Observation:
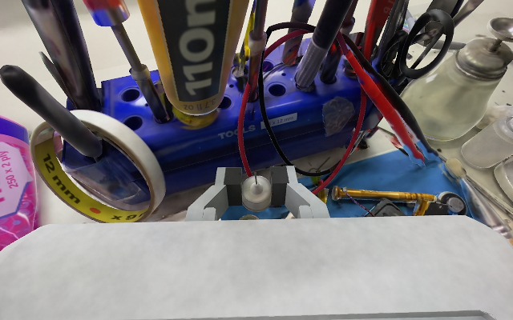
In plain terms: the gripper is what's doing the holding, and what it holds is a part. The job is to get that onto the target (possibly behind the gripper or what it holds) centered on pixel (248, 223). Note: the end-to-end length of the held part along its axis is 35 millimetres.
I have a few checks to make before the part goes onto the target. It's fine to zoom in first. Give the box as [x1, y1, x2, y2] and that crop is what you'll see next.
[190, 170, 290, 270]
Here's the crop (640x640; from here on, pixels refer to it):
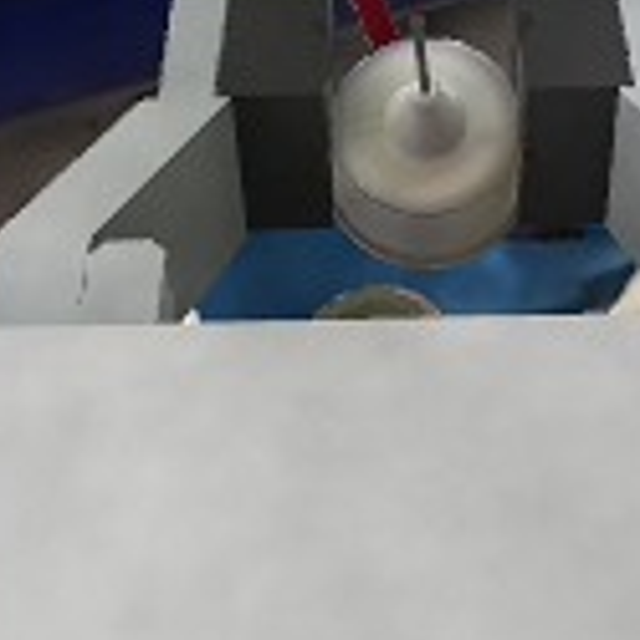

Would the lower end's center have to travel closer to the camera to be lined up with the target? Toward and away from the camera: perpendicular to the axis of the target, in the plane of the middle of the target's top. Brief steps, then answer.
Lower end at x=426, y=171, target at x=376, y=344
Gap along the axis ≈ 32.1 mm
Pushed straight on, it lands at x=425, y=272
Its miss has a component of 69.9 px farther from the camera
Scale that way ≈ 8.63 px/mm
Offset = 69.9 / 8.63 = 8.1 mm
Answer: yes

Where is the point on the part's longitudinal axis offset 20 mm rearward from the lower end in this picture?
x=426, y=87

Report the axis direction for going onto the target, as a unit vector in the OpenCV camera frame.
[0.00, 0.49, 0.87]

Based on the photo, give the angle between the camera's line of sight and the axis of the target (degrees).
15

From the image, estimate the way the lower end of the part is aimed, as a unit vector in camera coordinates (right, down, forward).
[0.00, 0.49, 0.87]
